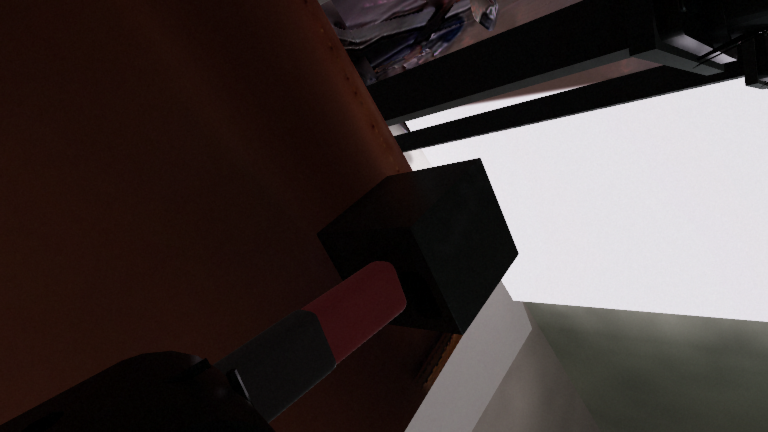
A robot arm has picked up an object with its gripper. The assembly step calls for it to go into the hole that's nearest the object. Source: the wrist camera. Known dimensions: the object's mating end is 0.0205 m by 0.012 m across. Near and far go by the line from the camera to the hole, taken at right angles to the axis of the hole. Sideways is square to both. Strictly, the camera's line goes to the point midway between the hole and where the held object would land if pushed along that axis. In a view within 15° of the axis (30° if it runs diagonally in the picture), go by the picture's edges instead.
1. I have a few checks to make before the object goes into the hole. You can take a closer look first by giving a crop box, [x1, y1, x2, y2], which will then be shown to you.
[180, 152, 460, 432]
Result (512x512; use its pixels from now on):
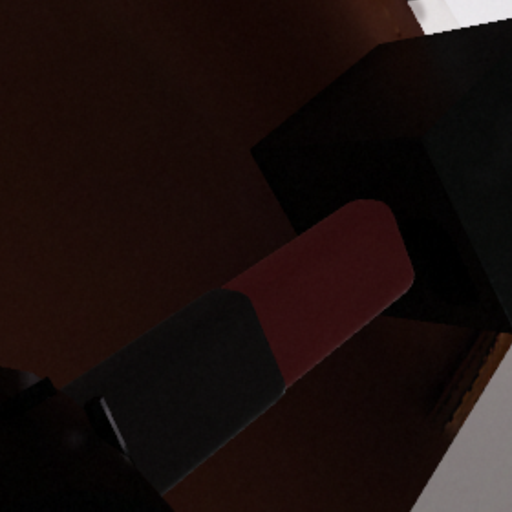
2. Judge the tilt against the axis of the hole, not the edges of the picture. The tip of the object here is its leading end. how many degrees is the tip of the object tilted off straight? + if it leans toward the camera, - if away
-2°
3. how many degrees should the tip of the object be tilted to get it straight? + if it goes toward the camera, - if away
+2°
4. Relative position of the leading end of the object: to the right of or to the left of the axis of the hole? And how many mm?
left, 10.6 mm
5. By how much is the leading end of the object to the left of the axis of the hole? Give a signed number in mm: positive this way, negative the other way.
+10.6
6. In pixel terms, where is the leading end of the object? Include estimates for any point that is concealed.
(390, 236)
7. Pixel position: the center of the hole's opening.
(439, 263)
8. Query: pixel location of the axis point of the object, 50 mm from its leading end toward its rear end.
(186, 392)
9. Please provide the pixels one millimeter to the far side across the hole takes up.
2.8
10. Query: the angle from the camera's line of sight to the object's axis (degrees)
55°
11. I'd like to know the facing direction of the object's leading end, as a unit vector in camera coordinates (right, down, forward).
[0.67, -0.41, 0.62]
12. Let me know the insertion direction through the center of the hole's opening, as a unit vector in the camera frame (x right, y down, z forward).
[0.58, -0.53, 0.62]
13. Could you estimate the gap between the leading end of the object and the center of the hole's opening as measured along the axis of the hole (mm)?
2.9 mm
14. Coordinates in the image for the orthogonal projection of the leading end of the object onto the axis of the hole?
(431, 272)
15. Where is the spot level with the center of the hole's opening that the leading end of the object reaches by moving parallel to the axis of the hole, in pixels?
(398, 227)
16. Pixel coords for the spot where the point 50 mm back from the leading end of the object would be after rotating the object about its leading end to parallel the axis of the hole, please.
(213, 428)
